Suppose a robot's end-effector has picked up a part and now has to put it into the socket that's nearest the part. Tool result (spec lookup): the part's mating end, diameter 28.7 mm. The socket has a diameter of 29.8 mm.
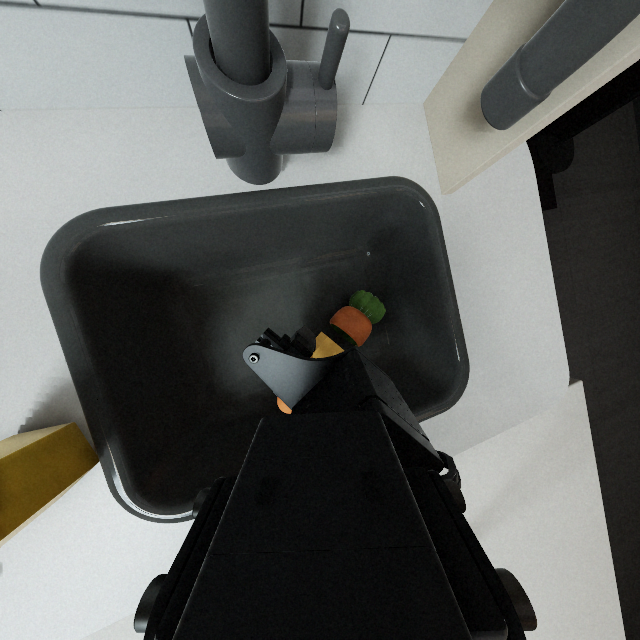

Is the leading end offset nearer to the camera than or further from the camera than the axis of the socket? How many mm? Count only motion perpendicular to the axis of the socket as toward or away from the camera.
Unclear from this view: probably between 28.0 mm nearer and 5.0 mm nearer. I'd look again from closer, or from another side.

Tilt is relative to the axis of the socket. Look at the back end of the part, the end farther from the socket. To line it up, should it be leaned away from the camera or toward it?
Toward it

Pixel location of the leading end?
(336, 343)

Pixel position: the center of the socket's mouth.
(343, 334)

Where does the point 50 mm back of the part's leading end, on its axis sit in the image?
(296, 392)

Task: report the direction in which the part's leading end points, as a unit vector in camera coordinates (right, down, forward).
[0.64, -0.77, 0.05]

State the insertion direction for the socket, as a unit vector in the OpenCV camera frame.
[0.64, -0.75, 0.14]

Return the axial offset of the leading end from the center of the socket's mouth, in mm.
12.4 mm

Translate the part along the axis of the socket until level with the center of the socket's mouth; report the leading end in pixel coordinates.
(345, 331)

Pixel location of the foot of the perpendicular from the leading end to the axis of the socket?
(335, 345)
